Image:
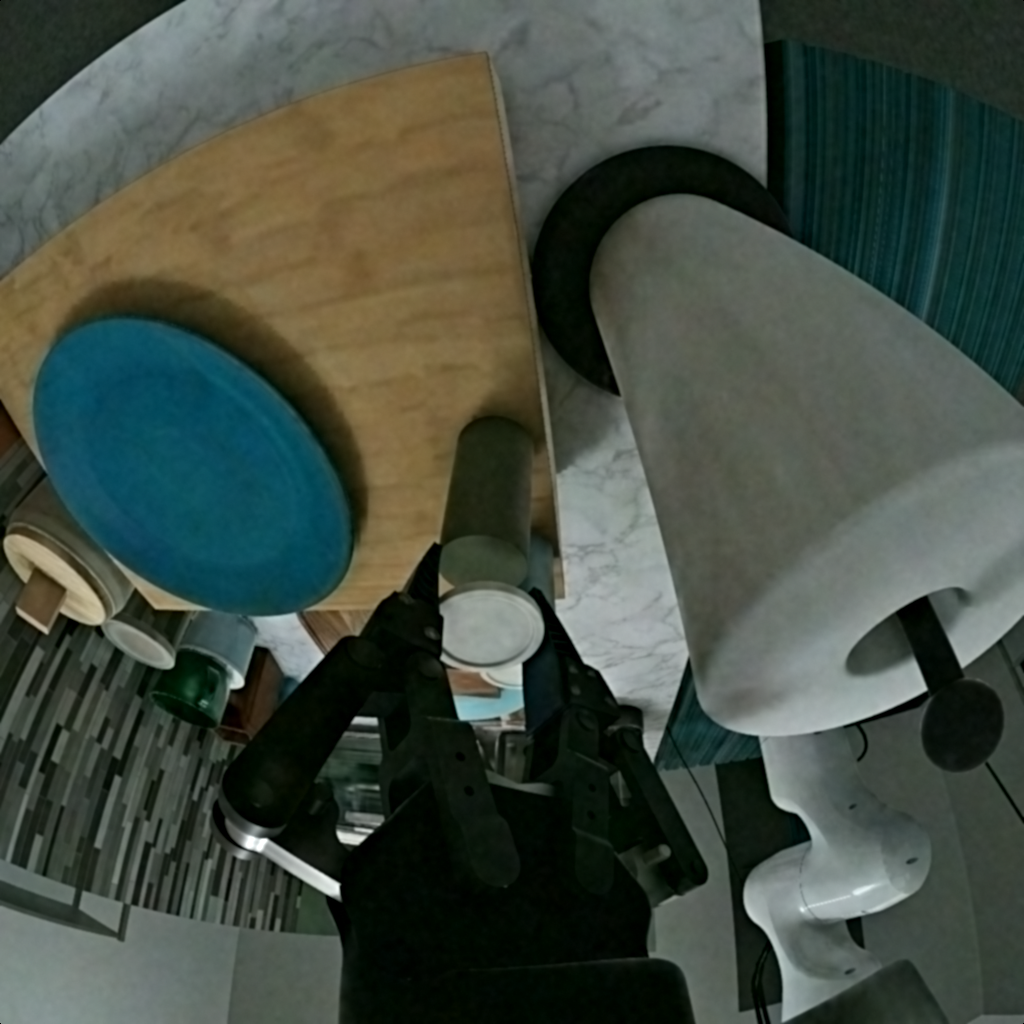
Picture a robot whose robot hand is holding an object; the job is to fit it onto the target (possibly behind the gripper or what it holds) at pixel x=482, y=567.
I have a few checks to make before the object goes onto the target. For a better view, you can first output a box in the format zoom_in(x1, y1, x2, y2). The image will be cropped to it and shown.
zoom_in(400, 480, 640, 720)
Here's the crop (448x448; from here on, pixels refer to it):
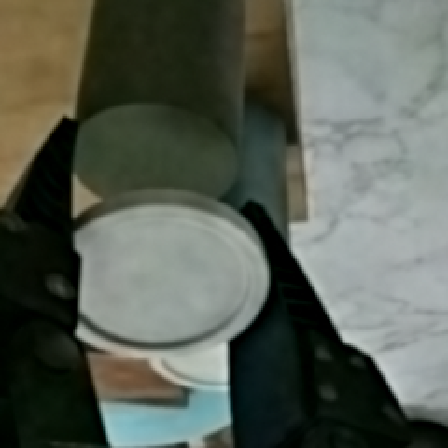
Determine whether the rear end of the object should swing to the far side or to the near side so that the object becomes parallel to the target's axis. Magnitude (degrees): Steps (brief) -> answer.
Leading end at (157, 270)
10 mm back along its center line: (158, 306)
If it were straight, that would be at (154, 314)
The difference has a component of 6.2 px to the near side
At about 2.71 px/mm, that's 6.2 / 2.71 = 2.3 mm
Its rear end leans asin(2.3 / 10) = 13° that way, so its leading end points to the far side
Answer: Far side, 13 degrees
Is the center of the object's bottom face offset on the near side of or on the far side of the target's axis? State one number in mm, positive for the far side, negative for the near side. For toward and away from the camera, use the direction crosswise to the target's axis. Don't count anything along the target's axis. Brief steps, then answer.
Leading end at (157, 270), target at (153, 163)
Gap along the axis ≈ 32.5 mm
Pushed straight on, it lands at (167, 145)
Its miss has a component of 18.9 px to the near side
Scale that way ≈ 2.95 px/mm
Offset = 18.9 / 2.95 = 6.4 mm
Answer: -6.4
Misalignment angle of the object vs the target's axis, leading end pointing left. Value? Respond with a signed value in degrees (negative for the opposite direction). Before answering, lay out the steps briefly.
Leading end at (157, 270)
10 mm back along its center line: (158, 306)
If it were straight, that would be at (154, 314)
The difference has a component of 3.8 px right
At about 5.34 px/mm, that's 3.8 / 5.34 = 0.7 mm
Its rear end leans asin(0.7 / 10) = 4° that way, so its leading end points left
Answer: +4
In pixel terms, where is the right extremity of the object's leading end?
(264, 273)
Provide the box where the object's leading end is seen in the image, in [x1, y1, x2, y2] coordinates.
[49, 187, 265, 341]
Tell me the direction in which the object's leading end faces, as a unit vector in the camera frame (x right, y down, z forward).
[-0.06, -0.51, 0.86]
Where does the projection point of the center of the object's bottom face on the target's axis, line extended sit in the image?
(142, 286)
